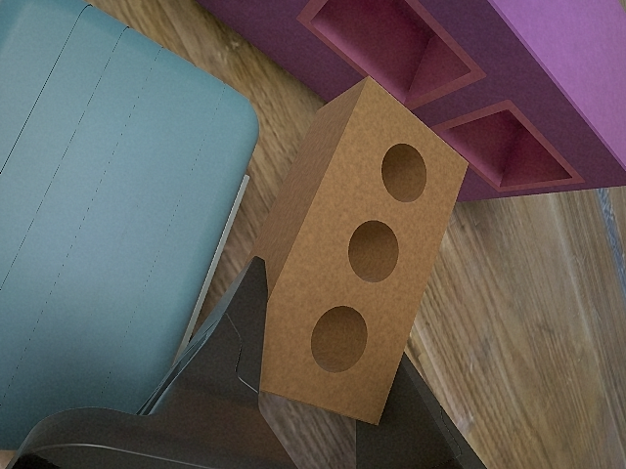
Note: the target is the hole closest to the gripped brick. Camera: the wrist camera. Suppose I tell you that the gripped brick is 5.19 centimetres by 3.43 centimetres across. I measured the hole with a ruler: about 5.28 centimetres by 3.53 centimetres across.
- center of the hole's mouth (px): x=387, y=46
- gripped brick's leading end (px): x=391, y=135
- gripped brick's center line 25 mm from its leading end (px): x=368, y=191
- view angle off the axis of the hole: 48 deg
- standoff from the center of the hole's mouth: 26.3 mm
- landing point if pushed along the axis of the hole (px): x=413, y=80
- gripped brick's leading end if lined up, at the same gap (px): x=362, y=104
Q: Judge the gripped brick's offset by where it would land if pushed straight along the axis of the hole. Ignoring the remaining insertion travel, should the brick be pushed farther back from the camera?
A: No.
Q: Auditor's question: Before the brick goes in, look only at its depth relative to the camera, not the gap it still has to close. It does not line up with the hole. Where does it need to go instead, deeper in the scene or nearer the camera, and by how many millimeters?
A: Nearer the camera, 11.9 mm
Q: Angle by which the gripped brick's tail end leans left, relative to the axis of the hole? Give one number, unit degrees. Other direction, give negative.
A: 0
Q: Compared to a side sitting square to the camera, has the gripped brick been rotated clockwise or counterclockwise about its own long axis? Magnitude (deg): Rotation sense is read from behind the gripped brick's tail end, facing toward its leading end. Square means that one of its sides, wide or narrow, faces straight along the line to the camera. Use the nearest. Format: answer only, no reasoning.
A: 31 deg clockwise
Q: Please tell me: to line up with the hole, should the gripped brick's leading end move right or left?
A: left
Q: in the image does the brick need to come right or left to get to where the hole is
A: left
